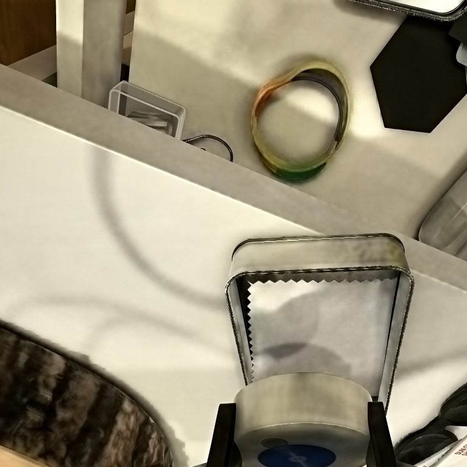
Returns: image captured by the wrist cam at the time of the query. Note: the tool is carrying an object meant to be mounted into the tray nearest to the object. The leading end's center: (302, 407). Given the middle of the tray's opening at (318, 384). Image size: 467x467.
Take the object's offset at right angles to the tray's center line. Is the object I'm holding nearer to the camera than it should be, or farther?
It's nearer than it should be.

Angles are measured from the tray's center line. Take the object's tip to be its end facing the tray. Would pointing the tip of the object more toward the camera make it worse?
Yes

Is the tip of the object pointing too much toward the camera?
Yes

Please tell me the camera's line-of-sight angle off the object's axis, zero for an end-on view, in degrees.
63

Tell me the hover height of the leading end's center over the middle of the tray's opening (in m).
0.0377

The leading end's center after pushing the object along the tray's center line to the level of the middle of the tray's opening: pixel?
(301, 340)
